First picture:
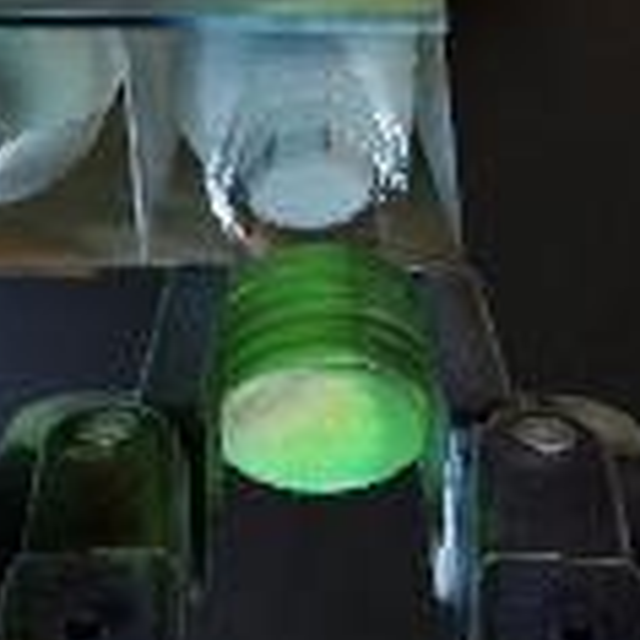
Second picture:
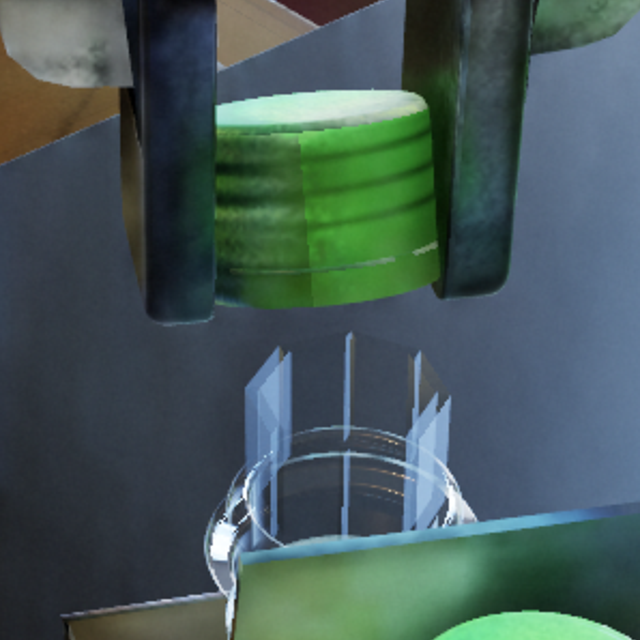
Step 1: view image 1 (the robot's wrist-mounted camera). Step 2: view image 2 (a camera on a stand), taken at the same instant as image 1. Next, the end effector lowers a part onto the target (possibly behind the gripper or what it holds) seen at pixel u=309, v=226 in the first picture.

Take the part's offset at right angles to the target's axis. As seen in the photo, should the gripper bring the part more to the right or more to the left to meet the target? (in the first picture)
It should bring it more to the left.
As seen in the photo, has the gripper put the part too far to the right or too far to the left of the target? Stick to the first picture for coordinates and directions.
It has put it too far to the right.
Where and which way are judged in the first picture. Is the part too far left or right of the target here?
right
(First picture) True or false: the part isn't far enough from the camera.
False
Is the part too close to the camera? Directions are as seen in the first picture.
No.
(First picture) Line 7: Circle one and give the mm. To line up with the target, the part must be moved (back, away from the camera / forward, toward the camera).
Forward, toward the camera, 8 mm
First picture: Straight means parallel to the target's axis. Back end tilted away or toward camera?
away
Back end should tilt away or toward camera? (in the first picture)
toward
